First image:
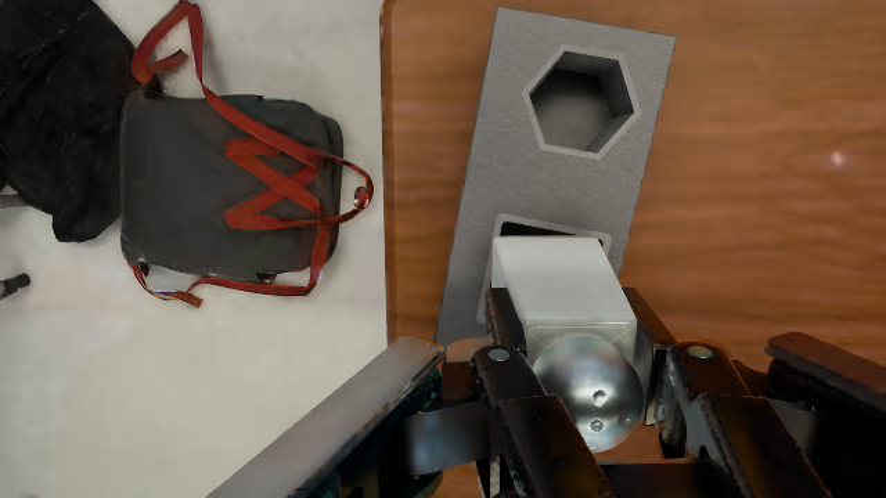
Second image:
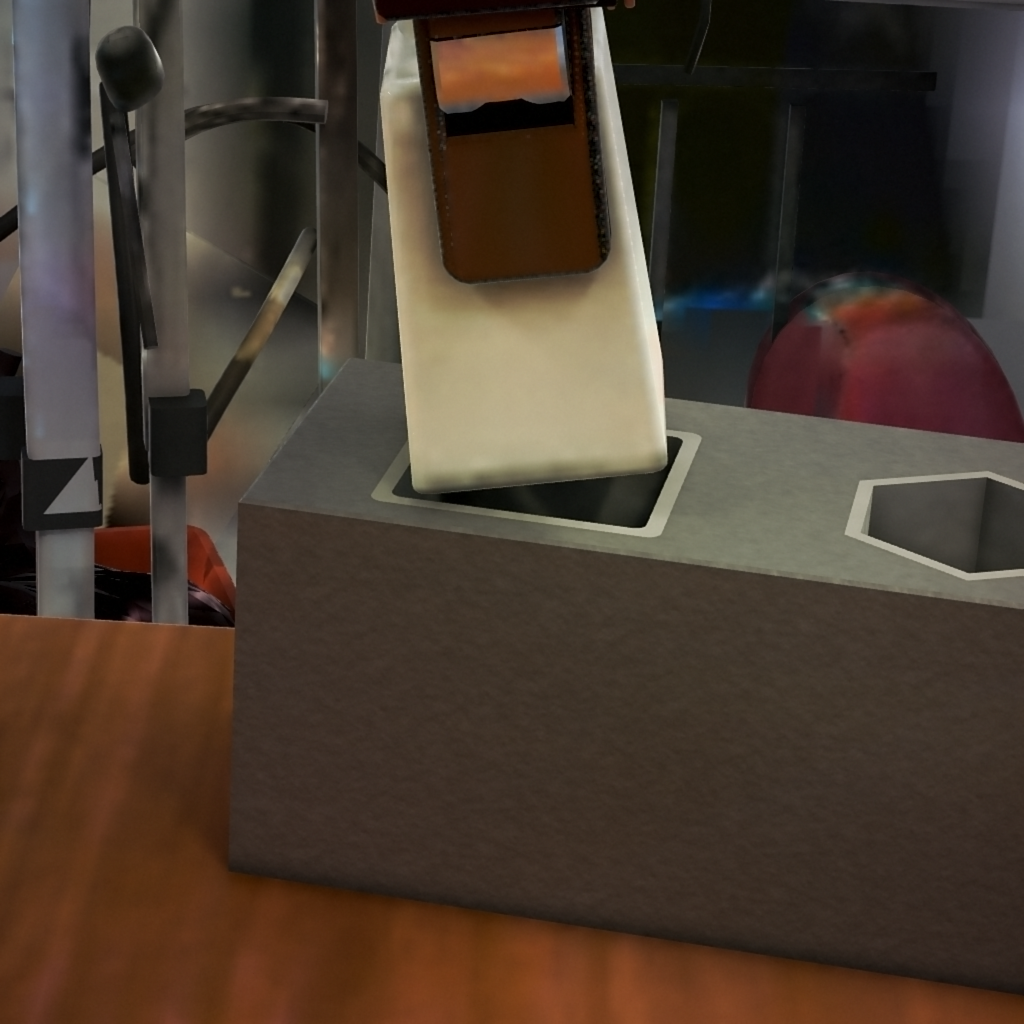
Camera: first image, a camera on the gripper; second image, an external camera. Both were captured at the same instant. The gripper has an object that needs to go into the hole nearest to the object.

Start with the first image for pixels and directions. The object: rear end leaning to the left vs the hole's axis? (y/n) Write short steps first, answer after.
Leading end at (542, 283)
50 mm back along its center line: (570, 357)
If it were straight, that would be at (556, 325)
The difference has a component of 16.0 px to the right
At about 3.91 px/mm, that's 16.0 / 3.91 = 4.1 mm
Its rear end leans asin(4.1 / 50) = 5° that way, so its leading end points to the left
=> no
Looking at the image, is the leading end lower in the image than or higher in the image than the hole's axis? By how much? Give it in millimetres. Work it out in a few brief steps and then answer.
Leading end at (542, 283), hole at (542, 279)
Gap along the axis ≈ 5.2 mm
Pushed straight in, it lands at (541, 279)
Its miss has a component of 0.6 px toward the bottom of the picture
Scale that way ≈ 2.78 px/mm
Offset = 0.6 / 2.78 = 0.2 mm
=> lower, 0.2 mm
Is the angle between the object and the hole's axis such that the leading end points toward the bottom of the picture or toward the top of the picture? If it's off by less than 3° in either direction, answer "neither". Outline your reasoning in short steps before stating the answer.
Leading end at (542, 283)
50 mm back along its center line: (570, 357)
If it were straight, that would be at (556, 325)
The difference has a component of 32.3 px toward the bottom of the picture
At about 3.7 px/mm, that's 32.3 / 3.7 = 8.7 mm
Its rear end leans asin(8.7 / 50) = 10° that way, so its leading end points toward the top of the picture
=> up
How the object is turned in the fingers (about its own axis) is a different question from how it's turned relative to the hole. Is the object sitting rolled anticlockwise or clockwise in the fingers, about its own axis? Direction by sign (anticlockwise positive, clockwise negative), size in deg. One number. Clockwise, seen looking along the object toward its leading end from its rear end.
-1
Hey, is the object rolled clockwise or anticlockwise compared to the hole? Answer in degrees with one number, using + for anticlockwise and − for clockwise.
10
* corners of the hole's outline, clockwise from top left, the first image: (502, 220), (604, 240), (581, 336), (483, 316)
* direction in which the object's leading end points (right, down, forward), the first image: [0.01, -0.33, 0.94]
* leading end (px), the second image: (542, 430)
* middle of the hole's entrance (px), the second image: (541, 465)
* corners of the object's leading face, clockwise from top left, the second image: (425, 389), (663, 365), (668, 474), (413, 499)
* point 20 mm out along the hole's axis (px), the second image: (550, 331)
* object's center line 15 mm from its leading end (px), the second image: (529, 333)
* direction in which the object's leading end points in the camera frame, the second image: [0.12, 0.88, 0.46]
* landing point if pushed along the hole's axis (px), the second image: (540, 464)
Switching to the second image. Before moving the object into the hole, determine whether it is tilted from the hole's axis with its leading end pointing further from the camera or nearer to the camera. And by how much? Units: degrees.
further, 5°
